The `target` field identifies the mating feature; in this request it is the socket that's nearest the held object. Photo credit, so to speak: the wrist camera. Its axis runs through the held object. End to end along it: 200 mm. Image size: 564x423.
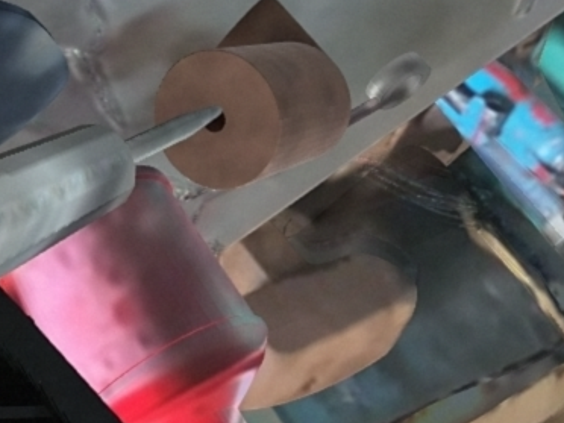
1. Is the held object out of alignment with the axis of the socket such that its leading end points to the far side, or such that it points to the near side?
Far side
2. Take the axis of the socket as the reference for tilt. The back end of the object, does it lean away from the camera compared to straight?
No
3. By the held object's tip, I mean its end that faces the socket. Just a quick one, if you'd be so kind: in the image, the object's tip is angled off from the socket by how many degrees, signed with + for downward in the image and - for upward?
-5°
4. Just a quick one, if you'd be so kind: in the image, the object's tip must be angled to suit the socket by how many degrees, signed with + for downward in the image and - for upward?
+5°
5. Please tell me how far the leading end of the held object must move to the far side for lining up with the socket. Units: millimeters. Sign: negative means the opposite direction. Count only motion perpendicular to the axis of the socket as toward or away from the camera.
2.9
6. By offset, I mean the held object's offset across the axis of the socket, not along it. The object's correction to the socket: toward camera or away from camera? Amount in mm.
Away from camera, 2.9 mm.
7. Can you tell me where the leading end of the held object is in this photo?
(217, 109)
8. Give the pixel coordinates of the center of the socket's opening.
(213, 119)
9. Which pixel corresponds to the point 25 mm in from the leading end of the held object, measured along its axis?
(182, 126)
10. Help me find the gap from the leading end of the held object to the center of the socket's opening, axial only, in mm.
1.9
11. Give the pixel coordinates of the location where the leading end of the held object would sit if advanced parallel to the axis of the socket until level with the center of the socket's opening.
(220, 109)
